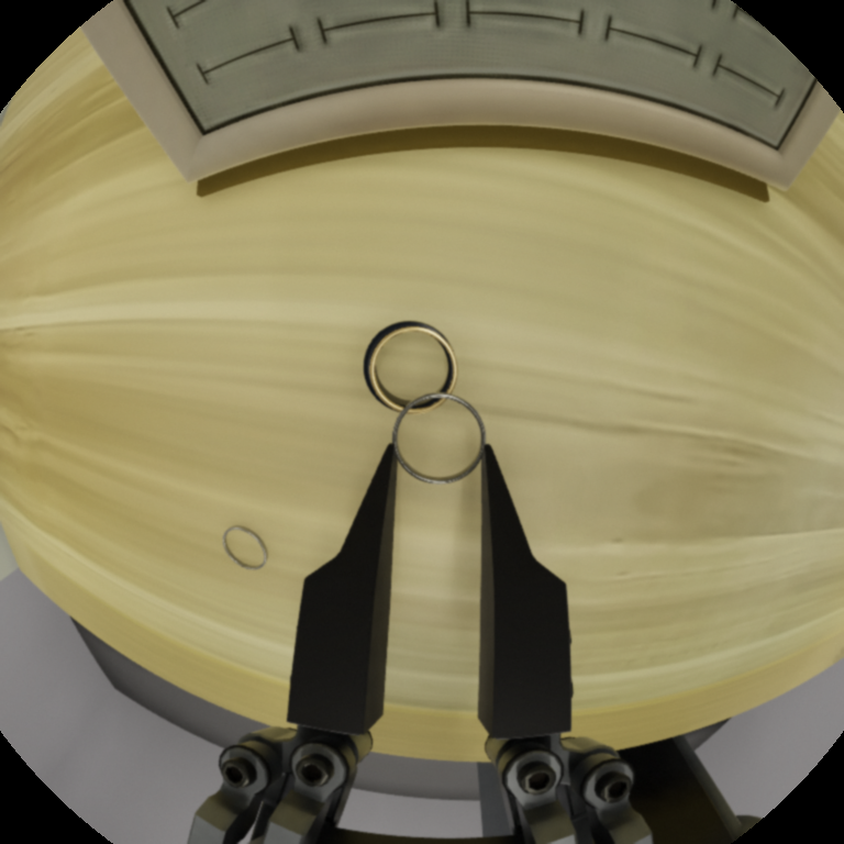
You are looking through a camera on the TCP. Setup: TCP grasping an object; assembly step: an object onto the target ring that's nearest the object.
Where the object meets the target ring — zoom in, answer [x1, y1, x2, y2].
[350, 300, 640, 590]
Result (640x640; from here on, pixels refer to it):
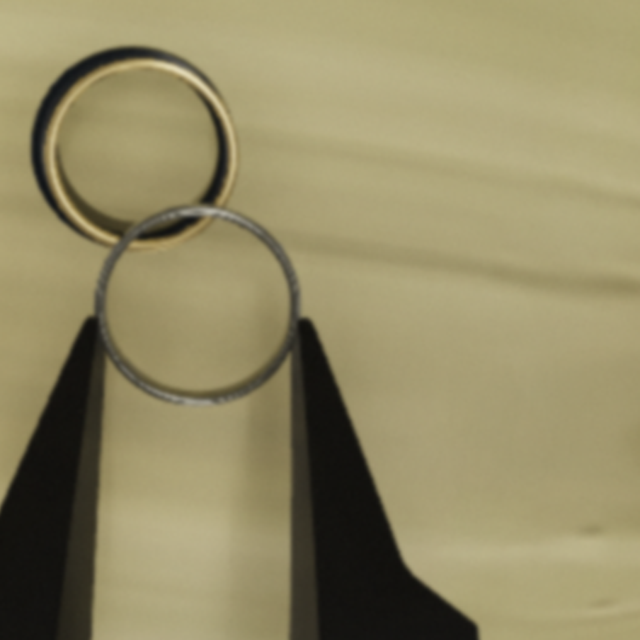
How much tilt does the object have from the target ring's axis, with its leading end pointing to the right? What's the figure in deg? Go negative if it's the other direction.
-1
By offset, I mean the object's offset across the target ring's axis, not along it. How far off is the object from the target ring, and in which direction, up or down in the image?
14.2 mm down
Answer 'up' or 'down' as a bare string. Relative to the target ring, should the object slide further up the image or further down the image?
up
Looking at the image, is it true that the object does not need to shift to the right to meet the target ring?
Yes
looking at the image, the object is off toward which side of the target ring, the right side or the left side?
the right side
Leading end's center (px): (197, 304)
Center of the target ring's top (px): (140, 156)
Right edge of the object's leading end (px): (299, 305)
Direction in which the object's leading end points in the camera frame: [0.06, -0.21, 0.98]
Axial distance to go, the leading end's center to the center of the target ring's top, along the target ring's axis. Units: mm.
Unclear from nearly end-on: about 3 to 14 mm. A side view would help.
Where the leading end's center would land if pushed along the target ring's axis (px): (199, 284)
